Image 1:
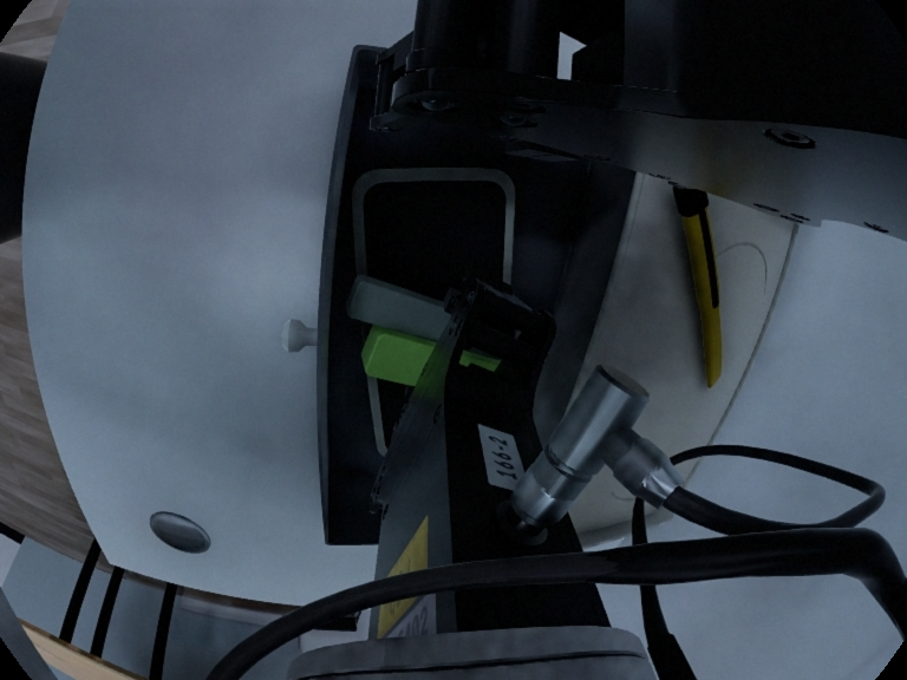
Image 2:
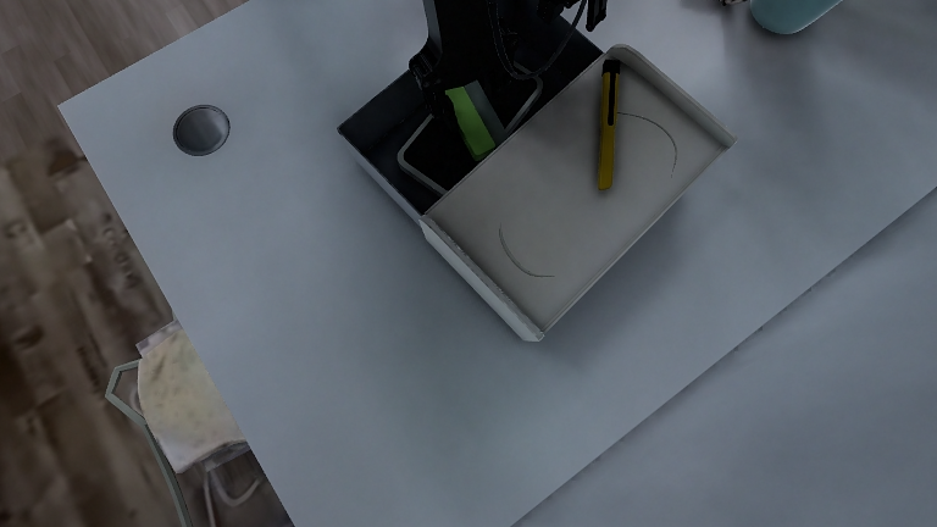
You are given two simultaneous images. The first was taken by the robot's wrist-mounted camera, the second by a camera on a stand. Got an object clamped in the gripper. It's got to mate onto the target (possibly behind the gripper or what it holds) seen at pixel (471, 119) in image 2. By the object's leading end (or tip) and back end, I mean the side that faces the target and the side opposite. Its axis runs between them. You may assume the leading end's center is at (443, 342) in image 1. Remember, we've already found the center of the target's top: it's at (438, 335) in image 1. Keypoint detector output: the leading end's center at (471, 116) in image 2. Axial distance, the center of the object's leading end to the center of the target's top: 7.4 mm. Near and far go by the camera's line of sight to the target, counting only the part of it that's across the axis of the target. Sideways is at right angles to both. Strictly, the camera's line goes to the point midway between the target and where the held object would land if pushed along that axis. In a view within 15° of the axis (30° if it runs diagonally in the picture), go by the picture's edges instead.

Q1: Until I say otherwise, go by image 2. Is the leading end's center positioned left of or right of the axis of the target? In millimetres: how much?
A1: 0 mm

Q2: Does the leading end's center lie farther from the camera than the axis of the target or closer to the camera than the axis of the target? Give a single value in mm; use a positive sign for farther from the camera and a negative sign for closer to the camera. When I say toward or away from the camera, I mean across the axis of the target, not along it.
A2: -1

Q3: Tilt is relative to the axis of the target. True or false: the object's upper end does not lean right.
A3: false

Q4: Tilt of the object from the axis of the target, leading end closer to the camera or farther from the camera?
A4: Farther

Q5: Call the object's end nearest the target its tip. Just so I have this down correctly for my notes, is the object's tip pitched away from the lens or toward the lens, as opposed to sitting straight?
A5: Away
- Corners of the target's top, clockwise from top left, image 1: (349, 170), (517, 169), (498, 444), (379, 463)
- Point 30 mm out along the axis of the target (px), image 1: (452, 363)
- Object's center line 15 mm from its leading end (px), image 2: (472, 108)
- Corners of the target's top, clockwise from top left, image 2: (488, 43), (548, 81), (453, 202), (391, 159)
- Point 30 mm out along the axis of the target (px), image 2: (472, 101)
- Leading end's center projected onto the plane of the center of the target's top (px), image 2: (471, 120)
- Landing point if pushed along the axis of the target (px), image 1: (439, 335)

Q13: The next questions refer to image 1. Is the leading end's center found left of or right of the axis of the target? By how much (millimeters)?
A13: 0 mm
